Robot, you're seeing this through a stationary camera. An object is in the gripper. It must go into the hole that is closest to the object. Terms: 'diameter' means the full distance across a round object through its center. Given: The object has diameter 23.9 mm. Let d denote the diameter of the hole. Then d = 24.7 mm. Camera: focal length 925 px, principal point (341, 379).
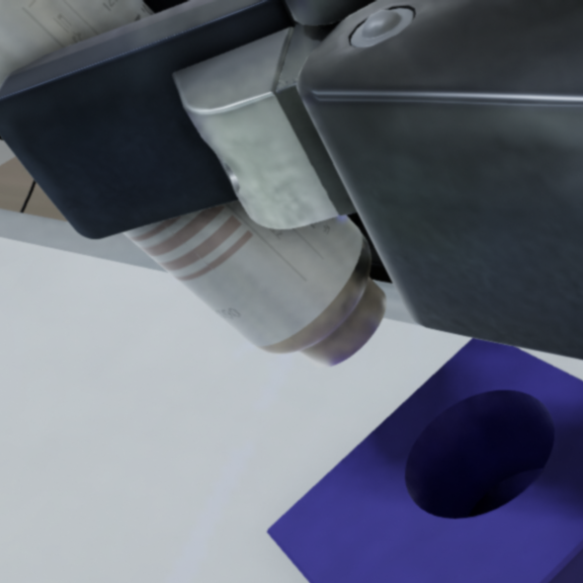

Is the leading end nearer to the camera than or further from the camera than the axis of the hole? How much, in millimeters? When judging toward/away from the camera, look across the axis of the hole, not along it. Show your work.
Leading end at (346, 326), hole at (477, 451)
Gap along the axis ≈ 20.1 mm
Pushed straight in, it lands at (405, 408)
Its miss has a component of 75.7 px further from the camera
Scale that way ≈ 4.05 px/mm
Offset = 75.7 / 4.05 = 18.7 mm
Final answer: 18.7 mm further
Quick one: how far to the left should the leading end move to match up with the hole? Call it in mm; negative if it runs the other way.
-5.6
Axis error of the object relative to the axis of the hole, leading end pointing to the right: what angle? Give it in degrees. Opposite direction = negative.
9
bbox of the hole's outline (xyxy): [405, 390, 554, 518]
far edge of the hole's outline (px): (446, 409)
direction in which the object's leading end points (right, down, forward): [0.64, 0.58, 0.51]
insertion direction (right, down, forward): [0.50, 0.66, 0.57]
